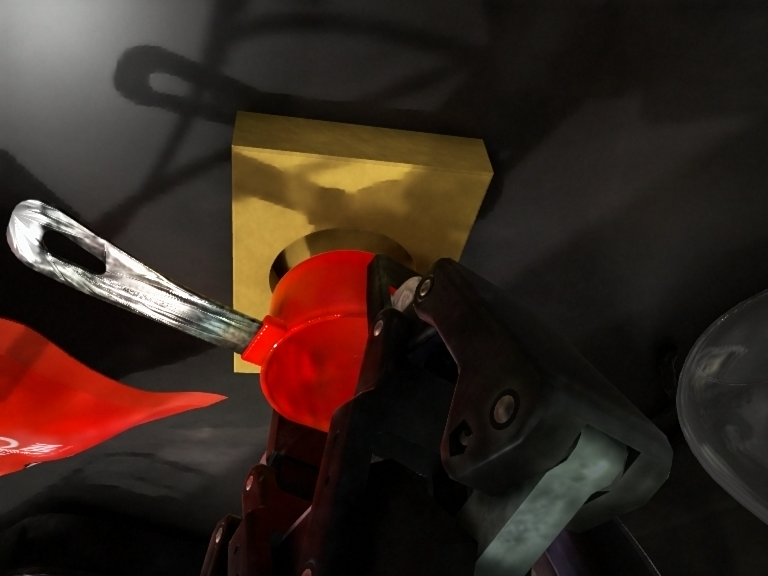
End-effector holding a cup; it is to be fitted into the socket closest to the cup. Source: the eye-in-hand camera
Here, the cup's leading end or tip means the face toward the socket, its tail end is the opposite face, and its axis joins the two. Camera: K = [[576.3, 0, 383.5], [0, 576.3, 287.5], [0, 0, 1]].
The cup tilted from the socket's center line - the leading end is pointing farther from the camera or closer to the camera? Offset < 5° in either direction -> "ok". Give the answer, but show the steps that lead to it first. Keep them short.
If it were straight, the cup would be seen about 50° from end-on
It's seen about 40° from end-on
Its tail end leans 50 - 40 = 10° closer to the camera, so its leading end points farther from the camera
Answer: farther
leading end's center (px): [345, 306]
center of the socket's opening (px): [343, 281]
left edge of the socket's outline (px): [269, 285]
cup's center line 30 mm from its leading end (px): [348, 369]
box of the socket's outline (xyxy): [268, 227, 416, 326]
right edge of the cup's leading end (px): [416, 302]
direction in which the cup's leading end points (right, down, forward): [-0.09, -0.62, 0.78]
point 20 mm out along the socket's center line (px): [345, 326]
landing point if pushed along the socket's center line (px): [344, 282]
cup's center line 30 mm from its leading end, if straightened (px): [348, 380]
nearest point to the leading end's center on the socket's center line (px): [344, 305]
